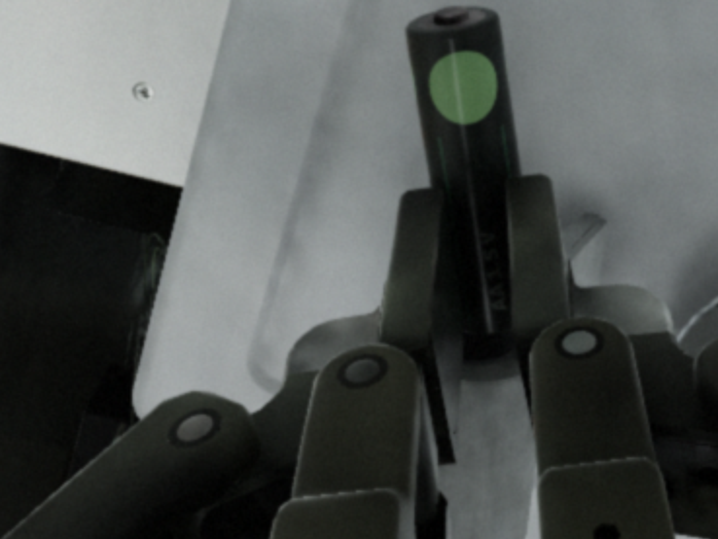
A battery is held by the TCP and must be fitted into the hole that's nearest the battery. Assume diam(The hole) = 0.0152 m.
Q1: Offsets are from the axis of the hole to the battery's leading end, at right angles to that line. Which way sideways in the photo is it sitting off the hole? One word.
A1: right

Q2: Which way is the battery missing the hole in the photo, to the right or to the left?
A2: It's missing it to the right.

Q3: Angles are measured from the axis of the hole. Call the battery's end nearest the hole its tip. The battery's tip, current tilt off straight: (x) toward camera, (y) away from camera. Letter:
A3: x

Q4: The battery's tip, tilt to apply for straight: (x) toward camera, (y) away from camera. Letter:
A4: y

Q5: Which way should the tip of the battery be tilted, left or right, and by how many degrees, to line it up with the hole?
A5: Left, 13 degrees
